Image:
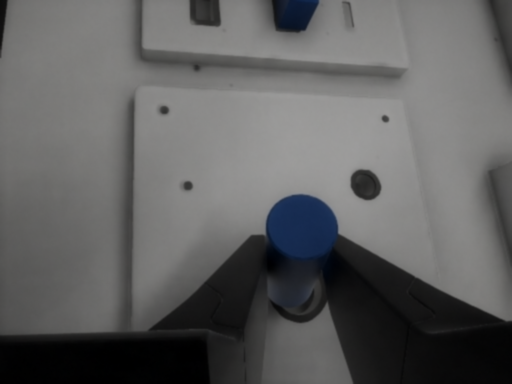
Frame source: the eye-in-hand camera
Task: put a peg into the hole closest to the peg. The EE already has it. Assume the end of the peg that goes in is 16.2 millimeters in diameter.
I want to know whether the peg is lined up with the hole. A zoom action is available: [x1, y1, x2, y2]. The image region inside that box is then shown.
[200, 164, 420, 384]
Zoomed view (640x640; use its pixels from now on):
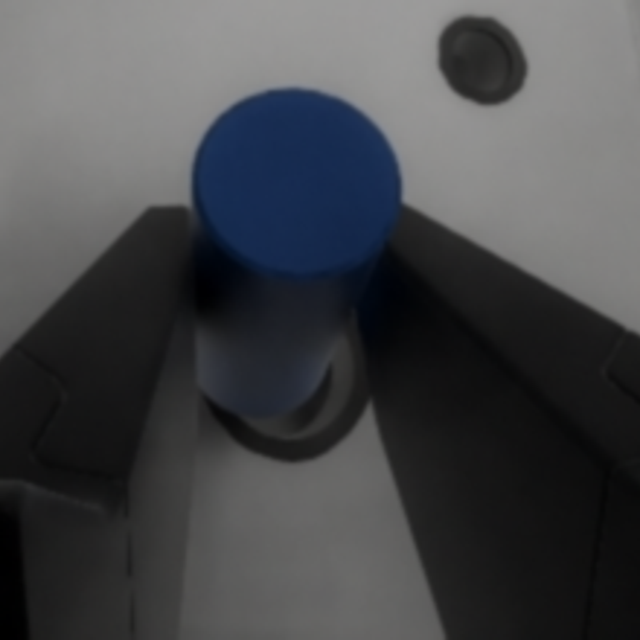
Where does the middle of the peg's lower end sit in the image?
(257, 347)
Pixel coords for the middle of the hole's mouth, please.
(287, 364)
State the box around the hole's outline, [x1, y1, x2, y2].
[217, 292, 355, 439]
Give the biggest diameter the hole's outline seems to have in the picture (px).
149
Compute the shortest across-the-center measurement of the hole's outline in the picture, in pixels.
135
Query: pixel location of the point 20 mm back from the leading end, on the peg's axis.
(269, 294)
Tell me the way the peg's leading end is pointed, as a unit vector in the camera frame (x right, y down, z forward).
[0.01, 0.47, 0.88]
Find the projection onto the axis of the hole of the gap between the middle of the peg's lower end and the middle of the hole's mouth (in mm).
4
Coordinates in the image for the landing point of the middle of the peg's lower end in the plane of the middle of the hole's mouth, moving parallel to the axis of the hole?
(246, 349)
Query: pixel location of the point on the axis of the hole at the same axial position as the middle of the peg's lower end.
(299, 362)
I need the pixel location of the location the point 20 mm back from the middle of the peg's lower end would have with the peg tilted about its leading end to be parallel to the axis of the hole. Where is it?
(316, 332)
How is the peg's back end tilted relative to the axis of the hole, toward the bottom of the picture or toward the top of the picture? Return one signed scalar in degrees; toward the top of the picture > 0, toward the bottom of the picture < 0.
13
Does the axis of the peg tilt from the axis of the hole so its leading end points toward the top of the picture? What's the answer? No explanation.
no
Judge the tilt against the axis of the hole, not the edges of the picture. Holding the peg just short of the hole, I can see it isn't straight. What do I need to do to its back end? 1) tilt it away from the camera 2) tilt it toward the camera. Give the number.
1
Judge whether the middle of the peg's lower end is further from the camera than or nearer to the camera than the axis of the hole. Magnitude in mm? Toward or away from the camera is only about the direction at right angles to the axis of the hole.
5 mm nearer
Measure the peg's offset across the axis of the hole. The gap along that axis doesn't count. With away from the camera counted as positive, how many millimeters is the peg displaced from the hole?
-5 mm
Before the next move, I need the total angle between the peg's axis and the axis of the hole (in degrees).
17
